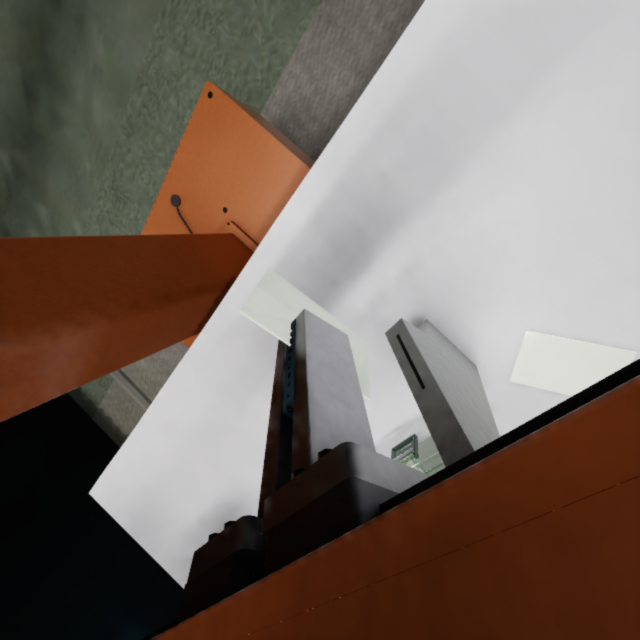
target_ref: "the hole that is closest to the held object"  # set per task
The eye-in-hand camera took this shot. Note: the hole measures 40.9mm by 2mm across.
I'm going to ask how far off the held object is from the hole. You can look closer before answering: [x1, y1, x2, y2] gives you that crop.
[230, 250, 500, 520]
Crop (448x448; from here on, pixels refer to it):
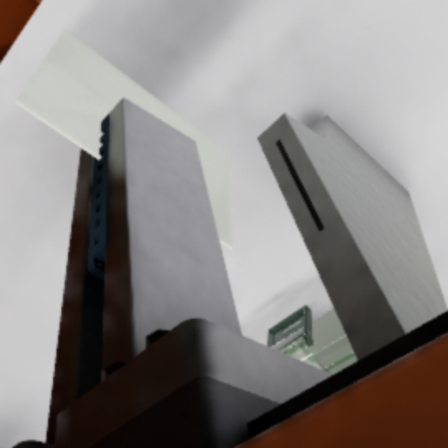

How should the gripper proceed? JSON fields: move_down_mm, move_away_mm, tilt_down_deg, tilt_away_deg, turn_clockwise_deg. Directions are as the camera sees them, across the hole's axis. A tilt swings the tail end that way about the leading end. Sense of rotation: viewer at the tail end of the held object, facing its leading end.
{"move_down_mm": -13.6, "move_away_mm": 13.0, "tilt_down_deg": 8, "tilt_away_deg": -13, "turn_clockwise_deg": -3}

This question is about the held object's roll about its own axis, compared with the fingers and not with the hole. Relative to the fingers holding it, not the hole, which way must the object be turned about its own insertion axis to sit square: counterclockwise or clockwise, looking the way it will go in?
Counterclockwise
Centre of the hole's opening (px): [297, 181]
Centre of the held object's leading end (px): [230, 196]
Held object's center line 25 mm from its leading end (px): [160, 145]
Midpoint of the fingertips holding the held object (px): [139, 145]
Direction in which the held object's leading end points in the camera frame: [0.78, 0.58, 0.24]
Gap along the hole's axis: 32.9 mm
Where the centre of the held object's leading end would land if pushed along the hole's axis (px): [305, 233]
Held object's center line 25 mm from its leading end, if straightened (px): [160, 161]
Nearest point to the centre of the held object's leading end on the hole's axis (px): [227, 141]
